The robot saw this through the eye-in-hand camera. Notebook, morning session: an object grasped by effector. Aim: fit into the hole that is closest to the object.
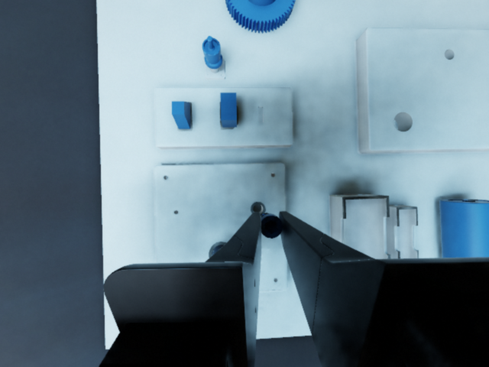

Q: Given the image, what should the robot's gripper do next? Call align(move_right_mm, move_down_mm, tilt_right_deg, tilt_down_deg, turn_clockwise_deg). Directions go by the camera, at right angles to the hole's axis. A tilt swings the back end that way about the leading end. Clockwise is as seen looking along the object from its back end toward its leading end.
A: align(-3.4, -3.4, 5, 2, 0)
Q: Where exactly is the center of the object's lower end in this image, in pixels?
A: (266, 218)
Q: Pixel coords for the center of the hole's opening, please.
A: (258, 209)
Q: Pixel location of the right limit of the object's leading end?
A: (272, 218)
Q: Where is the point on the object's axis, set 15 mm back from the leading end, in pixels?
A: (268, 222)
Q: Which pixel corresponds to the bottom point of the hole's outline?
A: (258, 214)
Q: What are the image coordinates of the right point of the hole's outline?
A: (263, 209)
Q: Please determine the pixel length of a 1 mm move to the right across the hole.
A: 1.2
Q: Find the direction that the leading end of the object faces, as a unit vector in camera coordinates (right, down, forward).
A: [0.03, 0.03, 1.00]
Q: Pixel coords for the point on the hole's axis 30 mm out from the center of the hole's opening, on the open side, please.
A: (263, 215)
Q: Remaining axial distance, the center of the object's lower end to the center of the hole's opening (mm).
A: Hard to tell from nearly end-on: about 9 to 25 mm. A look from the side would help.
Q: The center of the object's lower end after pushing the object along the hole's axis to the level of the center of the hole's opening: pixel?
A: (262, 213)
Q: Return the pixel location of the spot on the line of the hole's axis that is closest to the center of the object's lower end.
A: (262, 213)
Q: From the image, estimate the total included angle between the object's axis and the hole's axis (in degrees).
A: 5
